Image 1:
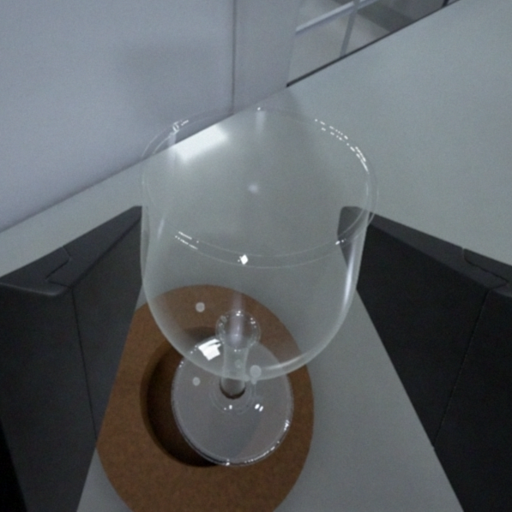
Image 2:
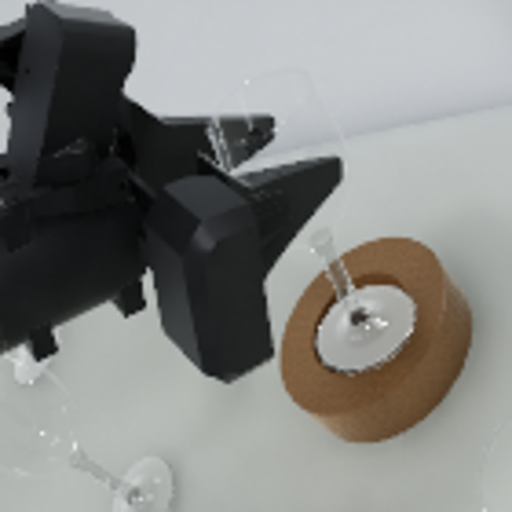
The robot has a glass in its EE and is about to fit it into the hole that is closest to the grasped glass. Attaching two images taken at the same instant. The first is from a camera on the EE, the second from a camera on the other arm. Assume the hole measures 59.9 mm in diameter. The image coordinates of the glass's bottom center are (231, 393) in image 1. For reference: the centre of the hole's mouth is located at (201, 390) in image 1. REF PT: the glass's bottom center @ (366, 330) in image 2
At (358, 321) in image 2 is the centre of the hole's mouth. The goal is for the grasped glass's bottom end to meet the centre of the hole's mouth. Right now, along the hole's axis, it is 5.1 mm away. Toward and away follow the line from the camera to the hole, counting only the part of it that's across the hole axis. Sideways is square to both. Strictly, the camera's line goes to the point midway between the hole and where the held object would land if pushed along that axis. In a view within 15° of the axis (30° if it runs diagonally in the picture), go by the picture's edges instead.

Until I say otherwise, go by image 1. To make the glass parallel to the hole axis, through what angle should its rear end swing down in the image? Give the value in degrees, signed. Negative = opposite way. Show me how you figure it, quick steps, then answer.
Bottom at (231, 393)
50 mm back along its center line: (235, 347)
If it were straight, that would be at (232, 375)
The difference has a component of 27.7 px up in the image
At about 2.95 px/mm, that's 27.7 / 2.95 = 9.4 mm
Its rear end leans asin(9.4 / 50) = 11° that way, so its bottom points down in the image
=> 11
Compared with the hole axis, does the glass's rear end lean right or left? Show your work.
Bottom at (231, 393)
50 mm back along its center line: (235, 347)
If it were straight, that would be at (232, 375)
The difference has a component of 4.5 px right
At about 2.72 px/mm, that's 4.5 / 2.72 = 1.7 mm
Its rear end leans asin(1.7 / 50) = 2° that way, so its bottom points left
=> right
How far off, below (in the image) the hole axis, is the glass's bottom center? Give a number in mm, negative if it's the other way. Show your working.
Bottom at (231, 393), hole at (201, 390)
Gap along the axis ≈ 5.1 mm
Pushed straight in, it lands at (231, 394)
Its miss has a component of 4.8 px down in the image
Scale that way ≈ 2.36 px/mm
Offset = 4.8 / 2.36 = 2.0 mm
=> 2.0
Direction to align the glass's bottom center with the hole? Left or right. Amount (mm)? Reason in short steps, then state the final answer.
Bottom at (231, 393), hole at (201, 390)
Gap along the axis ≈ 5.1 mm
Pushed straight in, it lands at (231, 394)
Its miss has a component of 30.2 px right
Scale that way ≈ 2.08 px/mm
Offset = 30.2 / 2.08 = 14.5 mm
=> 14.5 mm left
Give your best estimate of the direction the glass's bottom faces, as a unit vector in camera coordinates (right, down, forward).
[0.03, 0.73, 0.69]
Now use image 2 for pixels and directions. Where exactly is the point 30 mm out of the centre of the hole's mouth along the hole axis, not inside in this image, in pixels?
(328, 288)
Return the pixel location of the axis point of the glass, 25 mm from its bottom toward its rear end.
(348, 296)
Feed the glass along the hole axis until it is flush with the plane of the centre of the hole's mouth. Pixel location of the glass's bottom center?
(371, 335)
